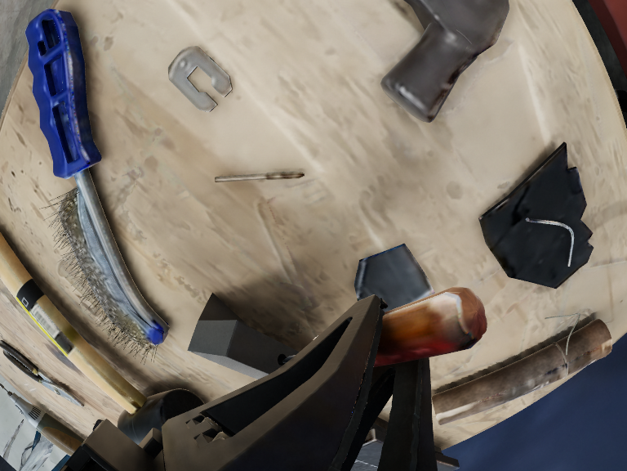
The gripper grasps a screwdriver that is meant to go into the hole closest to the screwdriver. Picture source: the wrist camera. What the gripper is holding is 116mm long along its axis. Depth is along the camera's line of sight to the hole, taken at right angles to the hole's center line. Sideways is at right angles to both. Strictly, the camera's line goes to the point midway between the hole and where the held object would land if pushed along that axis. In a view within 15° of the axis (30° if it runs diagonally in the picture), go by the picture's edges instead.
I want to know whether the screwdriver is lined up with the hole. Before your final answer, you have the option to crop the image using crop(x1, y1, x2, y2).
crop(220, 300, 320, 400)
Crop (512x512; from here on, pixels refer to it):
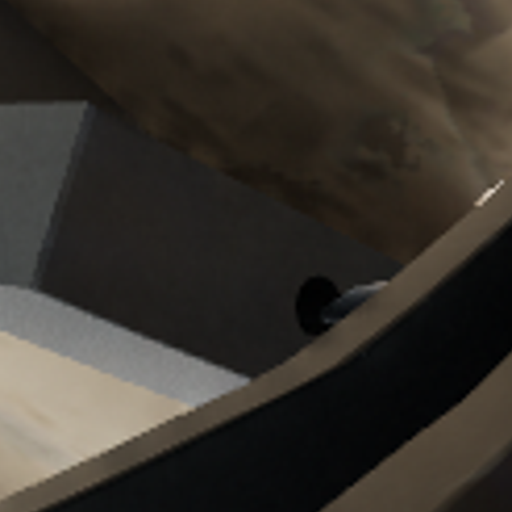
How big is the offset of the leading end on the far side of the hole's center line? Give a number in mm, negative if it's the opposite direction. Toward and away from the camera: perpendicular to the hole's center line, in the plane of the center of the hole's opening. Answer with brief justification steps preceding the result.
Leading end at (326, 314), hole at (319, 307)
Gap along the axis ≈ 4.8 mm
Pushed straight in, it lands at (295, 311)
Its miss has a component of 24.0 px closer to the camera
Scale that way ≈ 6.6 px/mm
Offset = 24.0 / 6.6 = 3.6 mm
Answer: -3.6
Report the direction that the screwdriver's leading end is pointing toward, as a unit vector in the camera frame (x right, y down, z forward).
[-0.50, 0.41, 0.76]
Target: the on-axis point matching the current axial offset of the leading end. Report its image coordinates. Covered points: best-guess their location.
(351, 310)
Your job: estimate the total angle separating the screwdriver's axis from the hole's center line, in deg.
21
